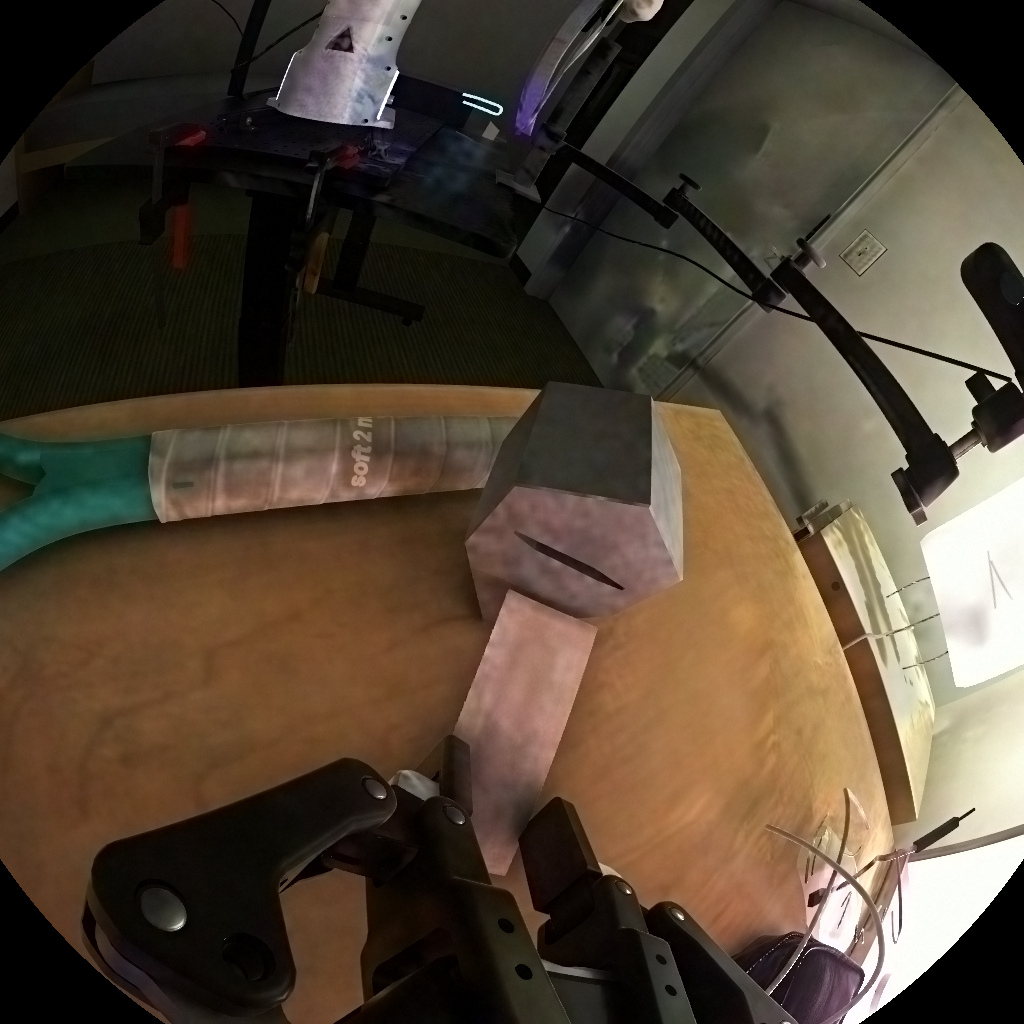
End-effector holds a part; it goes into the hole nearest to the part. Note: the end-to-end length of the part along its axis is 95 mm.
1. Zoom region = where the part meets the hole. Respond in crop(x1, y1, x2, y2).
crop(330, 480, 810, 960)
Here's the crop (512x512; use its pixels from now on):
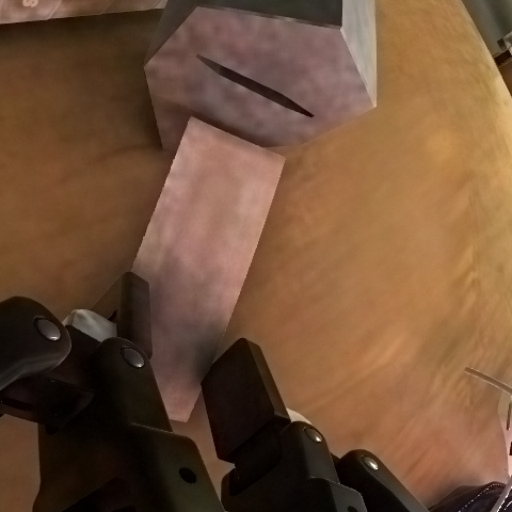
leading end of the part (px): (239, 137)
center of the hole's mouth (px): (258, 88)
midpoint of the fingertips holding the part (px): (174, 331)
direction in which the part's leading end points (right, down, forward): [0.34, -0.85, 0.40]
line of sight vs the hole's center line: 56 deg
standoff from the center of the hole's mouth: 2.5 mm
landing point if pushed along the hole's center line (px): (241, 131)
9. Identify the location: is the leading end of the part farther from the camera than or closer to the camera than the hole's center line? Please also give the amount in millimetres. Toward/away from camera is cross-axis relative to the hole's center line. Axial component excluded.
26.1 mm farther
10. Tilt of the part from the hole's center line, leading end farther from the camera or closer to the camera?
closer
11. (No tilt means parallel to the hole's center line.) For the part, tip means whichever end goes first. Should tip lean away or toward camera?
away
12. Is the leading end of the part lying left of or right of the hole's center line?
left
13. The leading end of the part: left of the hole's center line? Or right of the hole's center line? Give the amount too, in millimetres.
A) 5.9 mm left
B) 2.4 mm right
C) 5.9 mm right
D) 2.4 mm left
D
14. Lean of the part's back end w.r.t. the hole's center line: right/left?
left
